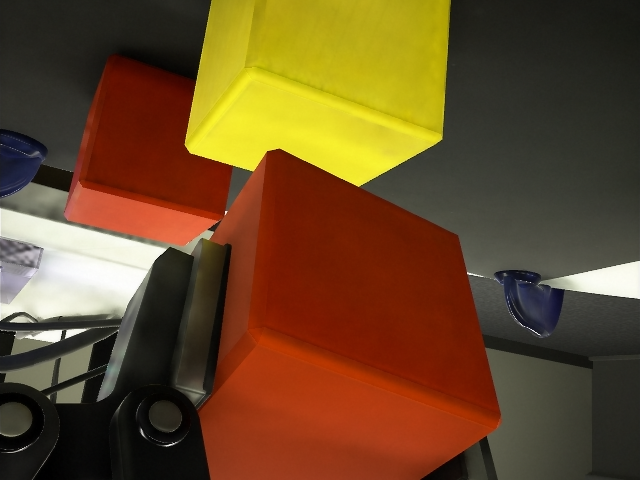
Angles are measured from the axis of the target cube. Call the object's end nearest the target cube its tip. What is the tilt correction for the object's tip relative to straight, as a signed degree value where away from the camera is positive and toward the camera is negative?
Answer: -30.9°
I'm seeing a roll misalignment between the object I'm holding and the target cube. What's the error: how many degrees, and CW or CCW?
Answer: 1.8° CW
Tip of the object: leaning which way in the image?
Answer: Left
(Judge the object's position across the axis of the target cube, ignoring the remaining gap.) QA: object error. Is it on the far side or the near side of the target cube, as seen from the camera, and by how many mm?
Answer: Far side, 2.0 mm
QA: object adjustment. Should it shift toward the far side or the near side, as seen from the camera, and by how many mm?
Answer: Near side, 2.0 mm
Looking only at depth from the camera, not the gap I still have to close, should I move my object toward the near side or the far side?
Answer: Toward the near side.
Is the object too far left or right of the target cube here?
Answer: right
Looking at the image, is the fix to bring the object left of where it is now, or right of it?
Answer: The fix is to bring it left.
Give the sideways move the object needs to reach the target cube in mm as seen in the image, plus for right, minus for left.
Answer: -5.8 mm
